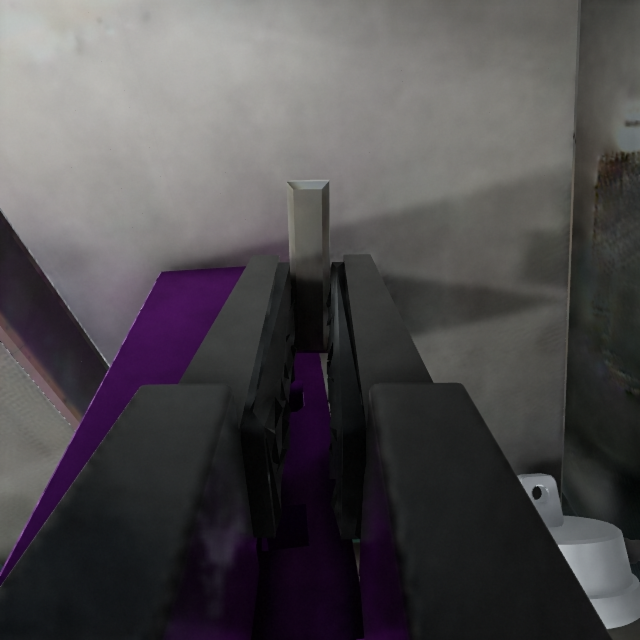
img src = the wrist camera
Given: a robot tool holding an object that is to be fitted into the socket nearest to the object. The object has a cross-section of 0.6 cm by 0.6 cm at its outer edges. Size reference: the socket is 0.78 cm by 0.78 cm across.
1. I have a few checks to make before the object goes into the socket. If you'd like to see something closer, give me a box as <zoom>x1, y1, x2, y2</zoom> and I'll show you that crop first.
<zoom>120, 90, 500, 470</zoom>
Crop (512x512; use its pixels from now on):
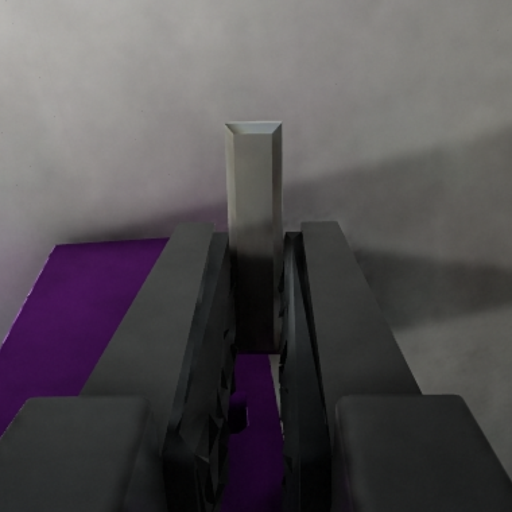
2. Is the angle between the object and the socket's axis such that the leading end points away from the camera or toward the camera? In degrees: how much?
Toward, 10.1°
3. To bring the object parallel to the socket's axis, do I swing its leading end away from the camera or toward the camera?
Away
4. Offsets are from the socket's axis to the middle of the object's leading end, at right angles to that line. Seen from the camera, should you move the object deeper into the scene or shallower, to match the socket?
Shallower
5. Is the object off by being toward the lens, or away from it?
Away from the lens, 3.6 mm.
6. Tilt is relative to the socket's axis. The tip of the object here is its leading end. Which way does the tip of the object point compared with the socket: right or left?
Left
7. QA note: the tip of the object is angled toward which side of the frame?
Left
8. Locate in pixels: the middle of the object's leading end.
(259, 347)
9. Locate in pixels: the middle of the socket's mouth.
(216, 413)
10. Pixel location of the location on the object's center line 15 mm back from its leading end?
(256, 229)
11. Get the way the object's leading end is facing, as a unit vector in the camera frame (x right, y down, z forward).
[0.01, 0.93, 0.35]
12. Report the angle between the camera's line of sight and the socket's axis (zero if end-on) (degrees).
49.0°
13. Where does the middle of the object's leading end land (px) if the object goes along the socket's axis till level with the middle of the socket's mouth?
(261, 391)
